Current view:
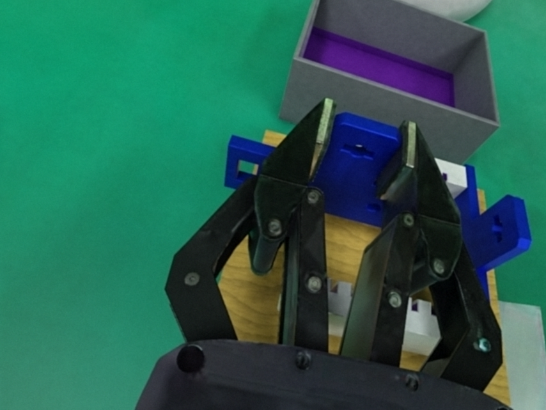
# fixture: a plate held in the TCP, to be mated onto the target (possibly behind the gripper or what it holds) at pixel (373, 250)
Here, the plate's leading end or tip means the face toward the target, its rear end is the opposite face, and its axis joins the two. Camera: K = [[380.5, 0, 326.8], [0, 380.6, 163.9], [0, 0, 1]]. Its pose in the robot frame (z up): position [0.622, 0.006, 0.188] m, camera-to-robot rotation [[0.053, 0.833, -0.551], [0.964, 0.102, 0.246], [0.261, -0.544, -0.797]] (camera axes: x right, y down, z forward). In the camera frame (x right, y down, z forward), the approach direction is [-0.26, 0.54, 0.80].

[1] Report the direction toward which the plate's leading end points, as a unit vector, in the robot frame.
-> [0.00, -0.01, -1.00]
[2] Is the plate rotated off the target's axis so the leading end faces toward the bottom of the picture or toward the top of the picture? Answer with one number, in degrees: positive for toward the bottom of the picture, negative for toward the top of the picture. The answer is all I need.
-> 0.3
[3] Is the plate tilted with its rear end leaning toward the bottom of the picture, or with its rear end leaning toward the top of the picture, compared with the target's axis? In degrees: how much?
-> 0.3° up
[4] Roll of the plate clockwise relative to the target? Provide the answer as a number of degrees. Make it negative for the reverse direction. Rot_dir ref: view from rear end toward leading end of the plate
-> 0.5
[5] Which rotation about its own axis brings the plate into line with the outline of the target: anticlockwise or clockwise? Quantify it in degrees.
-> 0.5° anticlockwise
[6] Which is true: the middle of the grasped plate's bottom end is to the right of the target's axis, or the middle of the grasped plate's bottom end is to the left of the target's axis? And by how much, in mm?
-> 34 mm left
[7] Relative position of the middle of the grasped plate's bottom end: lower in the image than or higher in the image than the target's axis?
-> Higher
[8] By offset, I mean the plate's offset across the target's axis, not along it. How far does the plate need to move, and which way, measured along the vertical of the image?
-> 11 mm toward the bottom
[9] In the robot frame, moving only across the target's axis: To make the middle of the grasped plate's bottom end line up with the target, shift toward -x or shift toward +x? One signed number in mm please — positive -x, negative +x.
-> -12
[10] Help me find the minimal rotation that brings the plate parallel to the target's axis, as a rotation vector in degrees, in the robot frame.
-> [0, 0, 0]
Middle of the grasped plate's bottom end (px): x=324, y=207
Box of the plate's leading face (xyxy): [223, 176, 416, 237]
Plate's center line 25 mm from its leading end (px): x=338, y=182
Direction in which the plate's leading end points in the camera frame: [-0.27, 0.55, 0.79]
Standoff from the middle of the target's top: 22 mm
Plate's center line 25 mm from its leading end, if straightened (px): x=338, y=182
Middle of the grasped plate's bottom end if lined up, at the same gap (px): x=388, y=234
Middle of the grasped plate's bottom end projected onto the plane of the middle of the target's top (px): x=314, y=225
